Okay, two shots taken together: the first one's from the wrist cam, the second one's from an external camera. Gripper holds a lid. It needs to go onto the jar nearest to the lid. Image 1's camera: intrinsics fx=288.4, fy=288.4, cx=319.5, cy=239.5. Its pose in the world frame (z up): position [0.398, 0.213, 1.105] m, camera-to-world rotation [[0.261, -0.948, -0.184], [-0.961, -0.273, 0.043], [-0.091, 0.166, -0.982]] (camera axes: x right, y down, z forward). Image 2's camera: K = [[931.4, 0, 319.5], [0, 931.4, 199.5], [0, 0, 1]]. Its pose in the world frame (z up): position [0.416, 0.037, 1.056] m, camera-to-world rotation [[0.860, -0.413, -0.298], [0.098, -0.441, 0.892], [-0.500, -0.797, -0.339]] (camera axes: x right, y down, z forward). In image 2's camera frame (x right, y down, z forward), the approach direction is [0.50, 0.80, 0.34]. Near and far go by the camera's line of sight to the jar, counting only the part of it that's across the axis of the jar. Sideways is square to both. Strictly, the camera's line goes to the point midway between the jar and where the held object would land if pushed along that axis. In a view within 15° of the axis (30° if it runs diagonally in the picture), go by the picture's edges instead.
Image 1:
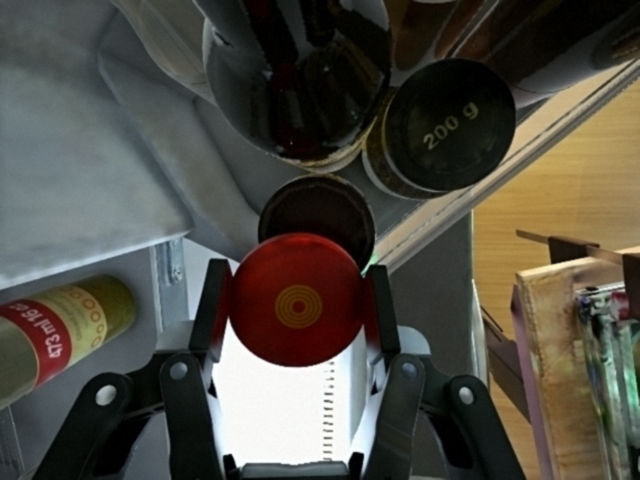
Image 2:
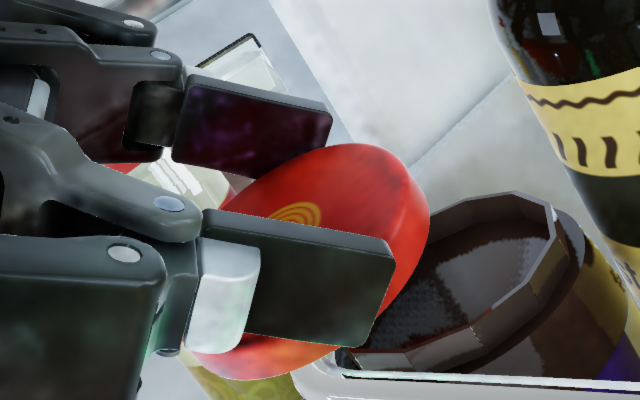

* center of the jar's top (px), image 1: [313, 239]
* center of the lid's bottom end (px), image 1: [298, 297]
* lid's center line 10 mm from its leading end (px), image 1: [298, 306]
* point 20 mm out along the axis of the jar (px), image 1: [308, 246]
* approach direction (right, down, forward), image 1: [0.09, -0.17, 0.98]
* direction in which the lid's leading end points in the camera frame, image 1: [-0.08, -0.21, 0.97]
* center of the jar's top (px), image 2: [438, 266]
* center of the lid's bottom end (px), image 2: [305, 268]
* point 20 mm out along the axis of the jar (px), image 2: [396, 195]
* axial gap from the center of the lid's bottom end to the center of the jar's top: 13.7 mm
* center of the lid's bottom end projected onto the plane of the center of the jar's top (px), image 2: [335, 313]
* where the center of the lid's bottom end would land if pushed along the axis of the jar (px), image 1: [302, 287]
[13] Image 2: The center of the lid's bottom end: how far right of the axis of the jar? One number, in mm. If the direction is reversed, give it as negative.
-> -26.0
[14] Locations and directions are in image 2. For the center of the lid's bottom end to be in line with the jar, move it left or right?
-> right
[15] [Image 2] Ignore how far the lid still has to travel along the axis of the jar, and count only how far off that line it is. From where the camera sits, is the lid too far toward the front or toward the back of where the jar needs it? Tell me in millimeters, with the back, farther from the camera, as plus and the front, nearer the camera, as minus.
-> +7.4 mm
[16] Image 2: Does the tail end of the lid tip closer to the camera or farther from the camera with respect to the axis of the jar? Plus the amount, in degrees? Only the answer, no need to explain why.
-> closer, 9.7°
